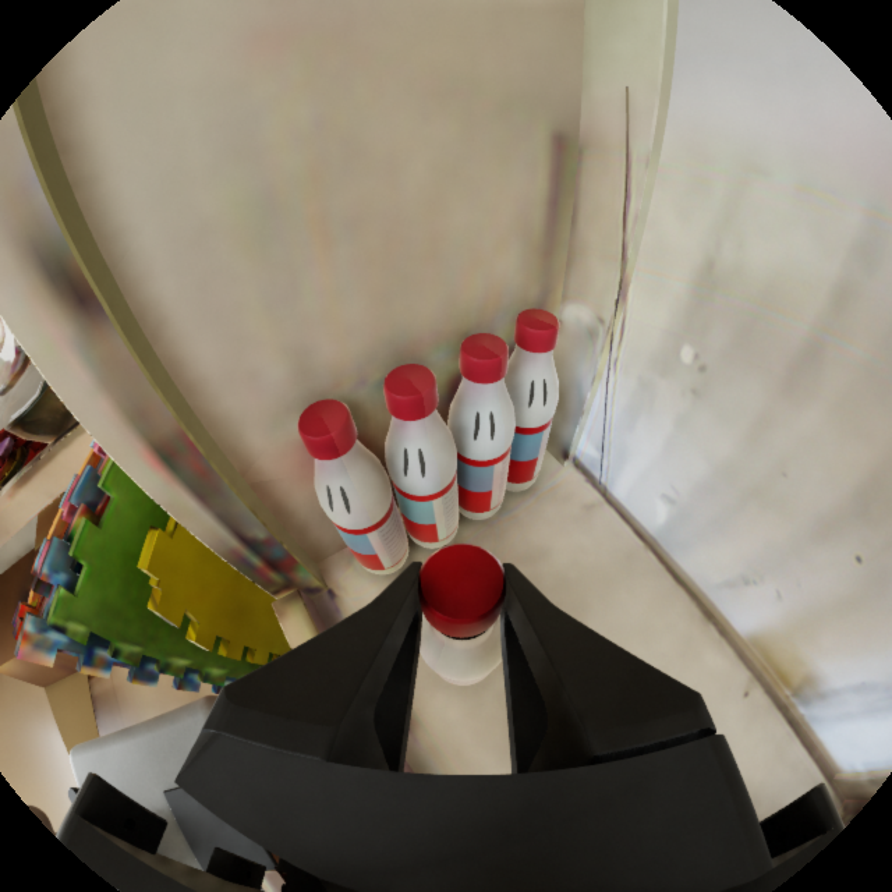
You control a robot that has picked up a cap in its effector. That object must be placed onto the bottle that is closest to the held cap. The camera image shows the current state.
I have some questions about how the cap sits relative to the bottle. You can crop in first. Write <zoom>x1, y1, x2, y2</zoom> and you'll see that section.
<zoom>370, 520, 510, 660</zoom>
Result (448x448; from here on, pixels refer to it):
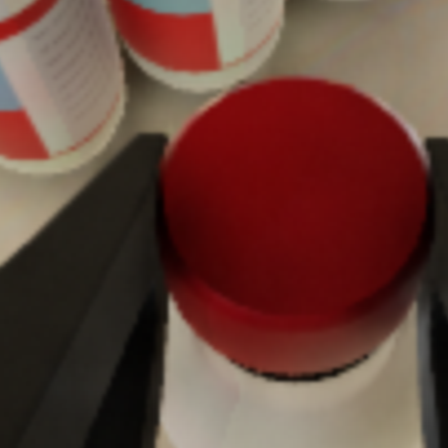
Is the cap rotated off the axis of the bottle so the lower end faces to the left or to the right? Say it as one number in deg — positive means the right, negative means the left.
-1
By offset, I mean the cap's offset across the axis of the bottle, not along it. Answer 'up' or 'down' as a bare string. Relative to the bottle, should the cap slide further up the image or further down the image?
down
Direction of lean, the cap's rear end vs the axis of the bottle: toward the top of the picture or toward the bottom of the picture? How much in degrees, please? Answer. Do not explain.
Up, 5 degrees
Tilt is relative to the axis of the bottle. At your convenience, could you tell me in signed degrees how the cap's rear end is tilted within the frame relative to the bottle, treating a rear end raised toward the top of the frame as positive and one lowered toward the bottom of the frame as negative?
+5°
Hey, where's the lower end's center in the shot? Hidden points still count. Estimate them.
(294, 249)
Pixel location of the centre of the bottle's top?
(297, 276)
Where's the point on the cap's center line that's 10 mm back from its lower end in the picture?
(295, 211)
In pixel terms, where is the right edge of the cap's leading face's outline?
(427, 245)
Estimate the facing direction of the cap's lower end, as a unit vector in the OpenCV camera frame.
[0.03, 0.68, 0.73]
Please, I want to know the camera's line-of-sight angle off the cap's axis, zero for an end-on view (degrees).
20 degrees
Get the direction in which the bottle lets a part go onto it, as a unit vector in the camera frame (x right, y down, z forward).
[0.04, 0.61, 0.79]
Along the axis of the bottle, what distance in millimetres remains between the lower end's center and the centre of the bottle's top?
Can't tell exactly from nearly end-on: roughly 0 to 5 mm. A look from the side would settle it.
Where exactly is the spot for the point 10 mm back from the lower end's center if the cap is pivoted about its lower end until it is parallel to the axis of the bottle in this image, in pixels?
(293, 220)
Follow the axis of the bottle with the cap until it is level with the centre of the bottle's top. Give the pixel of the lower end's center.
(294, 256)
